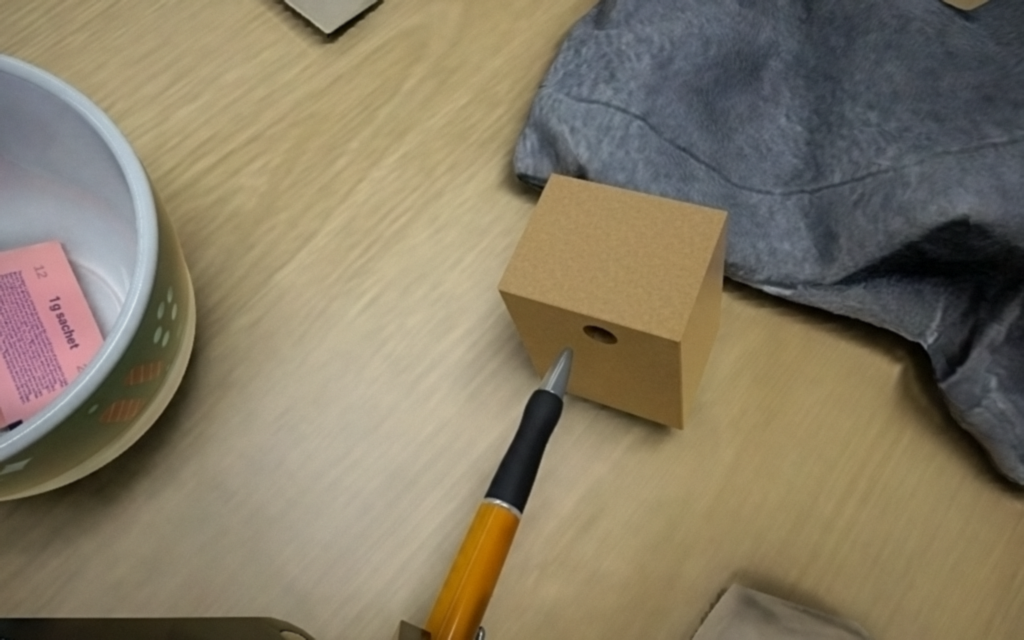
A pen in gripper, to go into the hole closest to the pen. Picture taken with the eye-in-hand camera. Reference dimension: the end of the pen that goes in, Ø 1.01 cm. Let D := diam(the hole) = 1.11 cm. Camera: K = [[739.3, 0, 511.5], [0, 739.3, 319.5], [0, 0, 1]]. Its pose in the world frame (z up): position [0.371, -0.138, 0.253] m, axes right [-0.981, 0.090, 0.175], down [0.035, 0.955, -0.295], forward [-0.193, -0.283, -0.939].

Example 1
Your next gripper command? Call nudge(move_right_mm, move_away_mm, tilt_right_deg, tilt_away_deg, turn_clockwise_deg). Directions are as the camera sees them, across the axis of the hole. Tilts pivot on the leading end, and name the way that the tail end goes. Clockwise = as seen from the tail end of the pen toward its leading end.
nudge(6.8, 1.9, 0, 11, 0)
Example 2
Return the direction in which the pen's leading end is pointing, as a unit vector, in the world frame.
[-0.49, -0.85, -0.20]
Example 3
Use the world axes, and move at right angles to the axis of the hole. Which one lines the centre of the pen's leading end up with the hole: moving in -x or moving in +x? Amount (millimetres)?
-x, 6.1 mm
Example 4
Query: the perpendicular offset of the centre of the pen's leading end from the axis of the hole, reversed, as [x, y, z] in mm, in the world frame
[-6.1, 3.4, -0.9]
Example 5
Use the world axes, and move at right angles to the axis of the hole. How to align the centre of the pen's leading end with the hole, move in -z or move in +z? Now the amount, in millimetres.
-z, 0.9 mm
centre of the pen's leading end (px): [569, 349]
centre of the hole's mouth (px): [600, 334]
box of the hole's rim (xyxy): [582, 325, 617, 344]
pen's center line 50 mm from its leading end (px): [505, 501]
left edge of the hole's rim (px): [583, 327]
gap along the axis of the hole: 8.7 mm
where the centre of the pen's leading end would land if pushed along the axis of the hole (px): [580, 324]
